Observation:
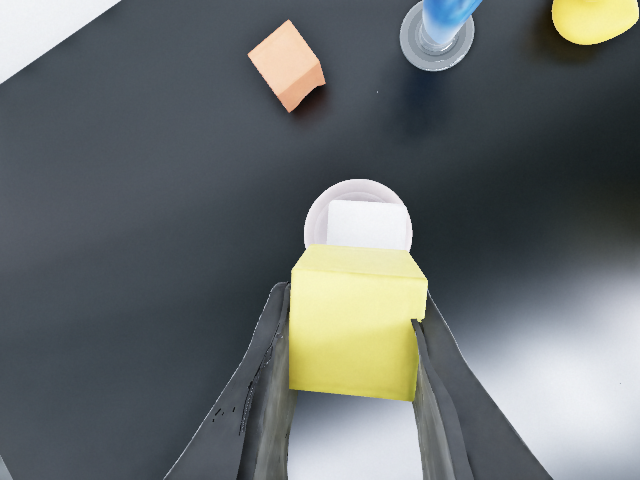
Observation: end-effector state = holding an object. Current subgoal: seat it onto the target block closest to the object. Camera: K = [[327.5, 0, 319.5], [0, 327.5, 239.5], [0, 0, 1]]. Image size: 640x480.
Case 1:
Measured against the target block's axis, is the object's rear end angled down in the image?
yes

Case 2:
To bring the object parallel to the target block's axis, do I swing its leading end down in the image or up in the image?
down

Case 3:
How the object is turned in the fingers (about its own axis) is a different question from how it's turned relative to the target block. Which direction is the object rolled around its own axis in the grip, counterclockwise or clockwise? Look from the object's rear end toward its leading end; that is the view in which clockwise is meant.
clockwise

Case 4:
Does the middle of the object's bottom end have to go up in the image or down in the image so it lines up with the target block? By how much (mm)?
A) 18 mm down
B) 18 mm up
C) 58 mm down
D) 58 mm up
B
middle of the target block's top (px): [365, 240]
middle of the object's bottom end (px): [354, 293]
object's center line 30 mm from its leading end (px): [354, 331]
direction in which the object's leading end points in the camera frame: [0.11, -0.19, 0.98]
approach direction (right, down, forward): [0.13, -0.07, 0.99]
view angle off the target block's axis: 4.0°
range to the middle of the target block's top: 14.1 cm
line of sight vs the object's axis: 19.9°
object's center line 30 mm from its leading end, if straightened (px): [352, 318]
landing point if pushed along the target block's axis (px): [356, 280]
